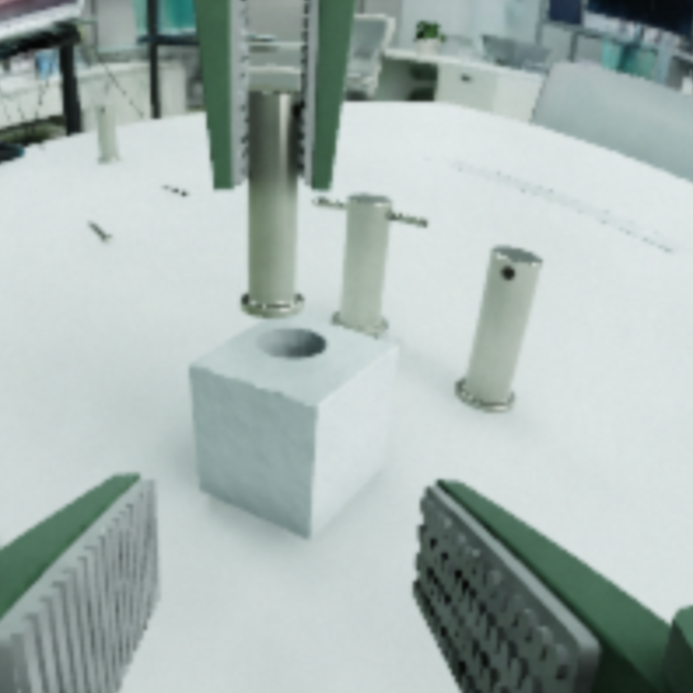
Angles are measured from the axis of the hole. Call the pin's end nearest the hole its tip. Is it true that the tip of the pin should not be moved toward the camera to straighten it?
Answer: Yes

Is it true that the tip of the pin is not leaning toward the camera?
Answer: No

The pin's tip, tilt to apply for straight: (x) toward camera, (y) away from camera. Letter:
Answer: y

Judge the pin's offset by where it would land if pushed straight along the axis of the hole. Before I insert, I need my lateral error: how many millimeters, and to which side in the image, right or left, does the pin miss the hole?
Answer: 5.9 mm, left

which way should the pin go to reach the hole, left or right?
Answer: right
